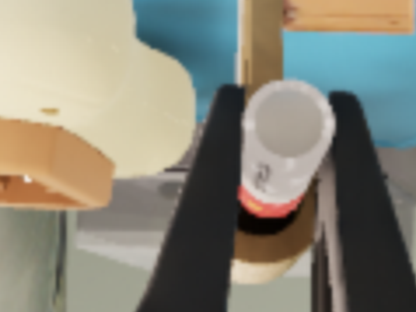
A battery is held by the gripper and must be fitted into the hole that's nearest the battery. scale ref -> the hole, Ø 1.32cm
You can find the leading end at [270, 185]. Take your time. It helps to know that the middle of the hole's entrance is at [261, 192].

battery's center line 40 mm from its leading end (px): [286, 130]
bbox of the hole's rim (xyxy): [218, 149, 304, 236]
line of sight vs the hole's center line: 9°
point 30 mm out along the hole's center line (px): [272, 157]
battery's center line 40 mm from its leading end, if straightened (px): [288, 132]
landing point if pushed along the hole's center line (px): [270, 185]
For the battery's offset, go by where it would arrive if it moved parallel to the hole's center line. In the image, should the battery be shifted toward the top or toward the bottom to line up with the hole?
Toward the bottom
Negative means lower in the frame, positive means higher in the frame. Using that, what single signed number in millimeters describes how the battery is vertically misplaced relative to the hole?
+1.1 mm
